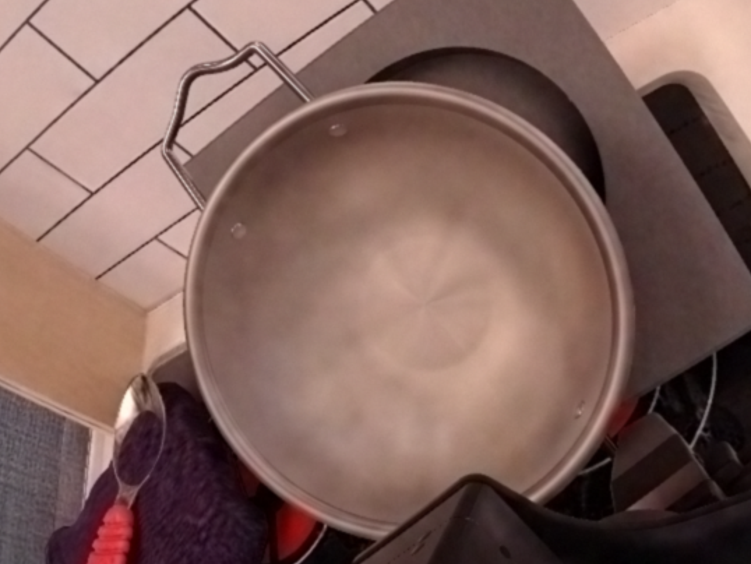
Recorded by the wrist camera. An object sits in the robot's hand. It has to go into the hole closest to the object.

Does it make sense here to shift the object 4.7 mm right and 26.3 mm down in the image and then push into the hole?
No. That move goes the wrong way. Move the object 4.7 mm right and 26.3 mm up in the image. Then slide it straight in.
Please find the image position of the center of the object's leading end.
(424, 303)
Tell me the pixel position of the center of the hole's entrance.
(453, 195)
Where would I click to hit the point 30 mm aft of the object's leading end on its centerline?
(388, 324)
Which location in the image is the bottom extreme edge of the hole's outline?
(452, 344)
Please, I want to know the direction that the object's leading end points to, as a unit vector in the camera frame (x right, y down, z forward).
[0.22, -0.05, 0.97]
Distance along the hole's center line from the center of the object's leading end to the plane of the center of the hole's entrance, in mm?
Can't tell exactly from nearly end-on: about 1 to 20 mm. A side view would settle it.
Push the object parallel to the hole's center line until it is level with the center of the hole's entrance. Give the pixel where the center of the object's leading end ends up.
(435, 297)
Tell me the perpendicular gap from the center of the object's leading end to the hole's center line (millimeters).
26.7 mm
